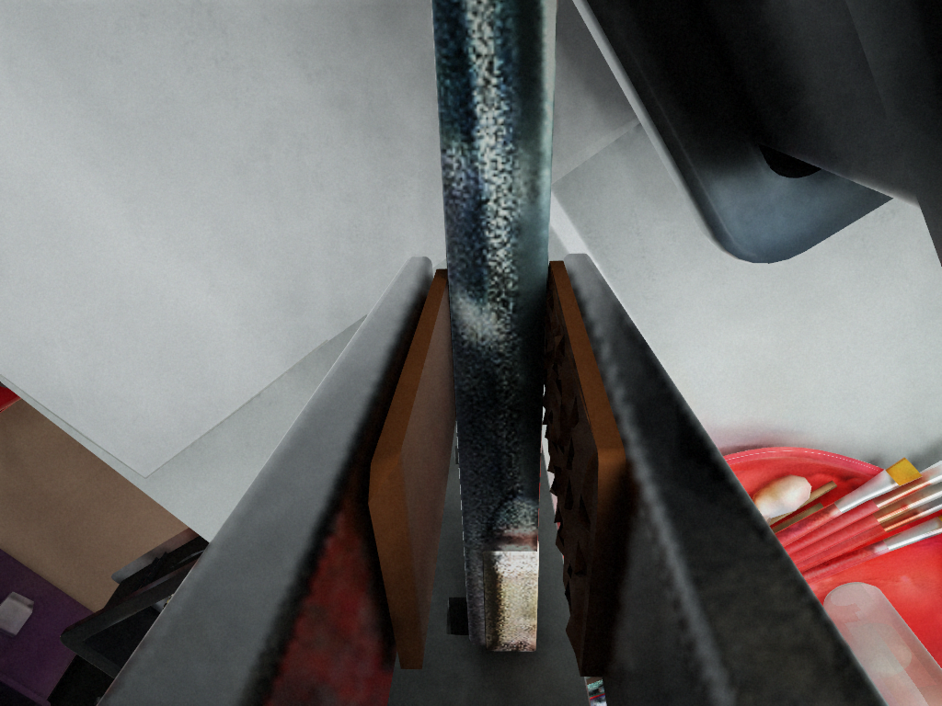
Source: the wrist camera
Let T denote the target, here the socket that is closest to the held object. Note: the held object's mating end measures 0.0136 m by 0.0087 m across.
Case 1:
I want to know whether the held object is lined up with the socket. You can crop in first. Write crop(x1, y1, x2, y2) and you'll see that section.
crop(320, 396, 630, 706)
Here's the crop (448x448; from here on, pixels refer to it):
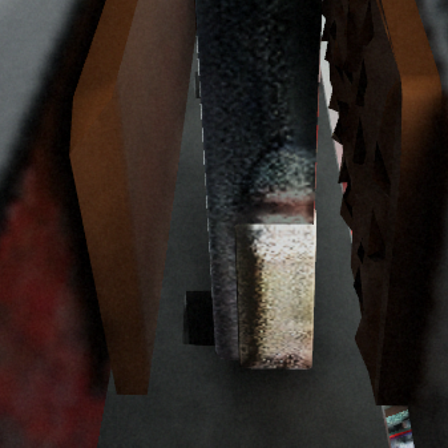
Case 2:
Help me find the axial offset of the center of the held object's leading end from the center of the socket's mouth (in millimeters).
0.6 mm
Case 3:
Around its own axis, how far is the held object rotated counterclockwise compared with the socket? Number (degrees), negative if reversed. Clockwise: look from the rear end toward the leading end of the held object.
-2
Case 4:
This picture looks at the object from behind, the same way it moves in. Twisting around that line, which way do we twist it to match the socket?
Counterclockwise.
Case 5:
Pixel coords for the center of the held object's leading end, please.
[265, 344]
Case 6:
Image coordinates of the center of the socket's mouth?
[230, 316]
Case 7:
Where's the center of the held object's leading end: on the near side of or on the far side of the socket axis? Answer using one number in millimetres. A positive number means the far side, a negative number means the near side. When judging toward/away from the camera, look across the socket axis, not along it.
-5.2
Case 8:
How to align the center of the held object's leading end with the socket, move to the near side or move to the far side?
Far side
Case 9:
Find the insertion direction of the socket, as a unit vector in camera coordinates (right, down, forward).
[0.03, 0.88, 0.46]
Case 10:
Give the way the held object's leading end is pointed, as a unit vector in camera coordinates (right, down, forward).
[0.03, 0.89, 0.46]
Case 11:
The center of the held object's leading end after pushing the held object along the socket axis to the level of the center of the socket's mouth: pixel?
[265, 347]
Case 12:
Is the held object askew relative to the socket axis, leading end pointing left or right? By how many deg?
0°
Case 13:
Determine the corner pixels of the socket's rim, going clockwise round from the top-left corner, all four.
[184, 291], [276, 288], [280, 344], [182, 346]
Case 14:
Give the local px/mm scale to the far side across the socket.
5.8
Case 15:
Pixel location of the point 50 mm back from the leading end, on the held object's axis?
[261, 64]
